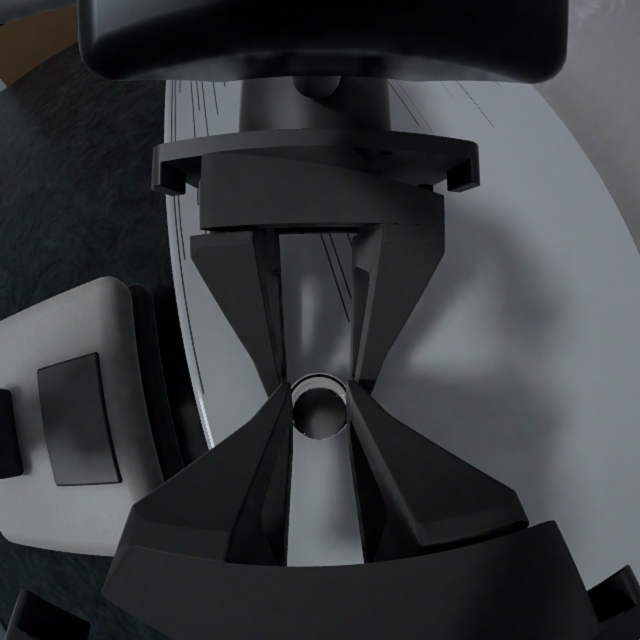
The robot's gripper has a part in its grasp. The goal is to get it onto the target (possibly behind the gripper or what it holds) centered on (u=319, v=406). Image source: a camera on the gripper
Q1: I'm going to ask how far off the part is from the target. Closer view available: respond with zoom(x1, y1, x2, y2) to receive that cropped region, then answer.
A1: zoom(250, 350, 400, 500)
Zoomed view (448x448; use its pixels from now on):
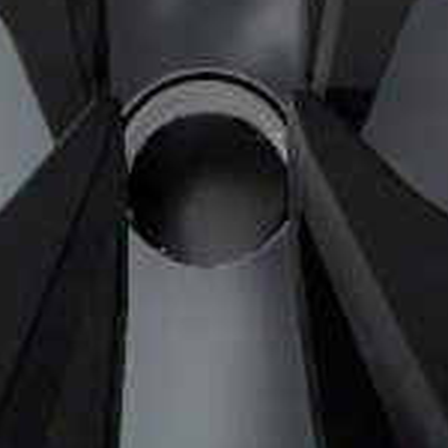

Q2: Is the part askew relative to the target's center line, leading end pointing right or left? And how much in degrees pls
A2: Unclear from this view: somewhere between 22° left and 8° right. I'd look again from closer, or from another side.

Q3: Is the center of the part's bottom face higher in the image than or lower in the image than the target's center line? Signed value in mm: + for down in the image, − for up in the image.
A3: +2.3

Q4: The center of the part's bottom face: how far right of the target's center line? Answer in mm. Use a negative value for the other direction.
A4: 0.0

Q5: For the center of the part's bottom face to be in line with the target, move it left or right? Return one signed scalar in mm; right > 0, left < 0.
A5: 0.0

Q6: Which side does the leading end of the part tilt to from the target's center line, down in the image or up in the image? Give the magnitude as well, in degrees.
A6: Unclear from this view: somewhere between 1° up and 31° down. I'd look again from closer, or from another side.

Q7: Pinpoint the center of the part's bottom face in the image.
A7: (208, 191)

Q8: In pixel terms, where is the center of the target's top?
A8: (206, 169)

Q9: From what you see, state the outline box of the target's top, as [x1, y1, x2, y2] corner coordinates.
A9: [116, 80, 296, 258]

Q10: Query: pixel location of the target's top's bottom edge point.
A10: (206, 259)

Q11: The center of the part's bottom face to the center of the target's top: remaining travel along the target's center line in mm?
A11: Unclear from nearly end-on: probably 1 to 15 mm. A look from the side would help.

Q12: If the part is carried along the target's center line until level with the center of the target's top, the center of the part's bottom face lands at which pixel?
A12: (206, 186)
